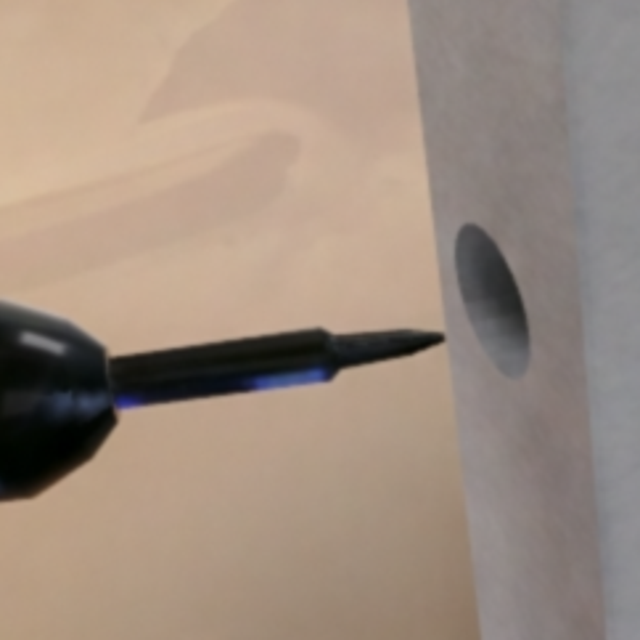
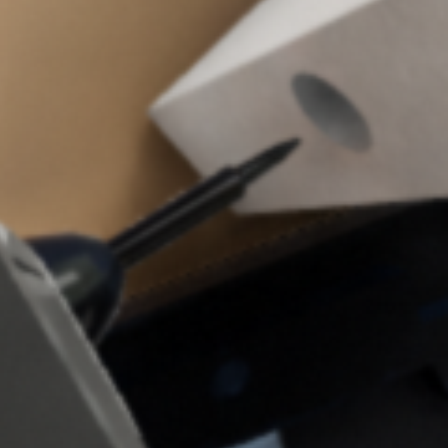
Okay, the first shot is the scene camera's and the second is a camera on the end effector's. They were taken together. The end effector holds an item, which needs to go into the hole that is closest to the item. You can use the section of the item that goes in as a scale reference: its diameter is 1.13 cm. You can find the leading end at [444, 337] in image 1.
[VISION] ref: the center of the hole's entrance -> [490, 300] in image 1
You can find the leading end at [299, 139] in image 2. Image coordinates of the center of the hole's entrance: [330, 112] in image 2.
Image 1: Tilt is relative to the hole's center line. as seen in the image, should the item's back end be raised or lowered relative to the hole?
it should be lowered.
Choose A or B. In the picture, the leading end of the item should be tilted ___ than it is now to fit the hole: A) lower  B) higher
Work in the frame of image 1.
B
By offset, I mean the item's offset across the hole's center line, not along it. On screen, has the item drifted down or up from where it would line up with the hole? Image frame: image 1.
Down
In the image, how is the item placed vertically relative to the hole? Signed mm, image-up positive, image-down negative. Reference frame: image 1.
-2.1 mm
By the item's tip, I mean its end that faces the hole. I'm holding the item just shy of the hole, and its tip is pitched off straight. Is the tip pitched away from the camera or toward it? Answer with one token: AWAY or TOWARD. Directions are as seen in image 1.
TOWARD
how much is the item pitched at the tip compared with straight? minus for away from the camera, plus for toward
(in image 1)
+10°
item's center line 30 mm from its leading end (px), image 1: [104, 384]
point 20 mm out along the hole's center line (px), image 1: [262, 352]
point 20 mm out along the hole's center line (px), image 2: [215, 219]
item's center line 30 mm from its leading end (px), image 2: [106, 262]
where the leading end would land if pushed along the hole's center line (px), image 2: [324, 116]
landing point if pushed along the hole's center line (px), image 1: [494, 325]
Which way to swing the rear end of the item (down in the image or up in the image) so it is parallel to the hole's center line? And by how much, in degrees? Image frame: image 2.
down, 11 deg
